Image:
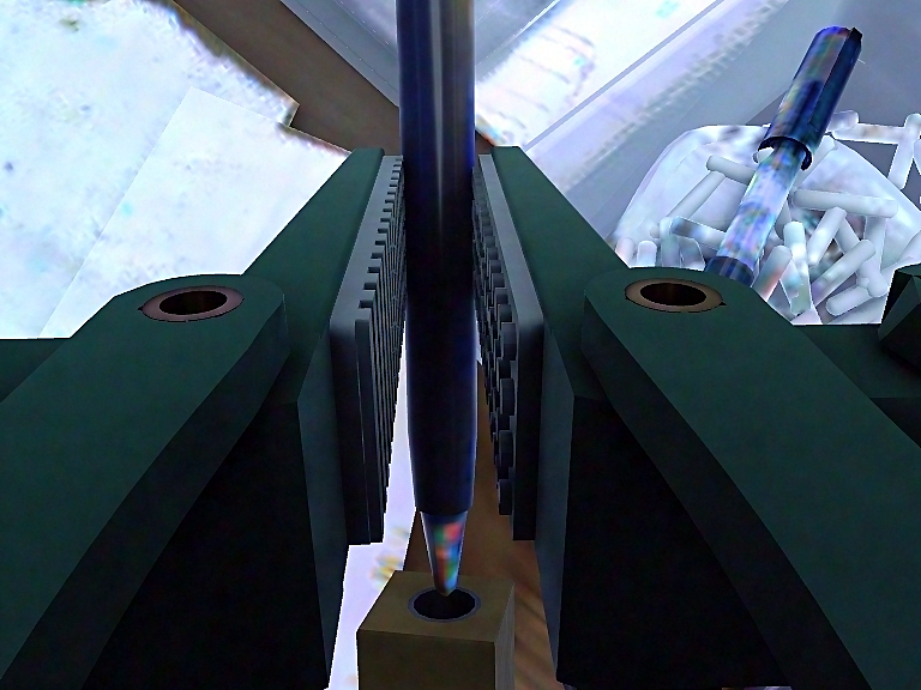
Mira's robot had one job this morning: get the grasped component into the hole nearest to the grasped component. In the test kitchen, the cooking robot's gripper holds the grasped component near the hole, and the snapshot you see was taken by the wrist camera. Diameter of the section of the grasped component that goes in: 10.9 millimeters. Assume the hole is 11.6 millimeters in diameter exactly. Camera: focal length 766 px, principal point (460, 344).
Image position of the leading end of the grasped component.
(445, 595)
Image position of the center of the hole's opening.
(444, 603)
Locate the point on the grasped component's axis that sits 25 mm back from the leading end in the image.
(443, 468)
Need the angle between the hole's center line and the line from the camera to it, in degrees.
62
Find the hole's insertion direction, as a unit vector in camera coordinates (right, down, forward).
[0.02, 0.99, 0.17]
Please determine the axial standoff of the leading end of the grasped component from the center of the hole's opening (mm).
3
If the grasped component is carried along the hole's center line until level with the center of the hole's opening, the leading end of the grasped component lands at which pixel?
(445, 608)
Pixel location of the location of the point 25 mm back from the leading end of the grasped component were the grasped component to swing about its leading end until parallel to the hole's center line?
(442, 464)
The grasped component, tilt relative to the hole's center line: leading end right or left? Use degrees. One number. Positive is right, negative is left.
0
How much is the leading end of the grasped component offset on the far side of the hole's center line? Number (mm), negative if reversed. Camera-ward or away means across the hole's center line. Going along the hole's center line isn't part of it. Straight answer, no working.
-2
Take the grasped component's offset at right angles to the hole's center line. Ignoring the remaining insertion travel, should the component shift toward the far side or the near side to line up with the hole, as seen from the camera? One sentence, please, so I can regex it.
It should shift toward the far side.
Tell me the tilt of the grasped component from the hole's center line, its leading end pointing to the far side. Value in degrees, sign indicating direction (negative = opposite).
4
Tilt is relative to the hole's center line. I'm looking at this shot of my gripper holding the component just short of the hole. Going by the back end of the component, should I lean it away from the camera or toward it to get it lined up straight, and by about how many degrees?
Away from the camera, 4°
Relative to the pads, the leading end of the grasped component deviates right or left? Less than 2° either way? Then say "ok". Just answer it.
ok
